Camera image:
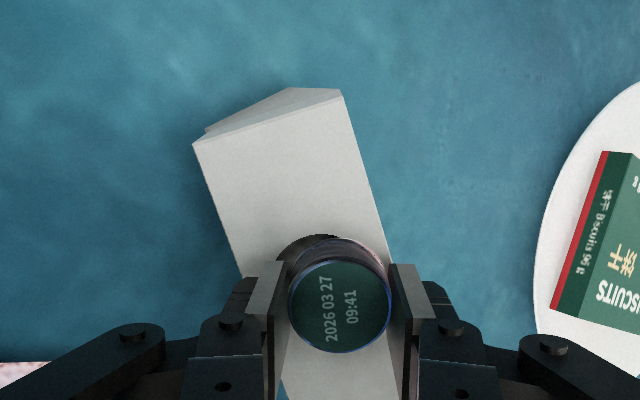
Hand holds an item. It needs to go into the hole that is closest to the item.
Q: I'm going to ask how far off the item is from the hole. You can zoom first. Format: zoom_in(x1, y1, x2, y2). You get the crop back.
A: zoom_in(260, 160, 490, 390)
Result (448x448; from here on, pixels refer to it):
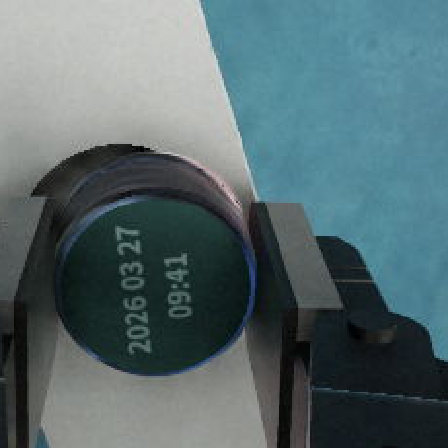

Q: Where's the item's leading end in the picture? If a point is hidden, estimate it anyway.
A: (152,241)

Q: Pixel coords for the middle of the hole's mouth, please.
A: (119,239)

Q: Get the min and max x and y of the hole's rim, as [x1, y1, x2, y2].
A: [20, 144, 219, 329]

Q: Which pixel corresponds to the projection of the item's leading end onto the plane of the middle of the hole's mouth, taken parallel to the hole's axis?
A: (152,237)

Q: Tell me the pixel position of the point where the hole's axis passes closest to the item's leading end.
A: (119,242)

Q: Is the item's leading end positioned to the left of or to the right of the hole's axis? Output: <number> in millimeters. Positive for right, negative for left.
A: 5

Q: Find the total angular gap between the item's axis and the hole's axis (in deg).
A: 0 degrees
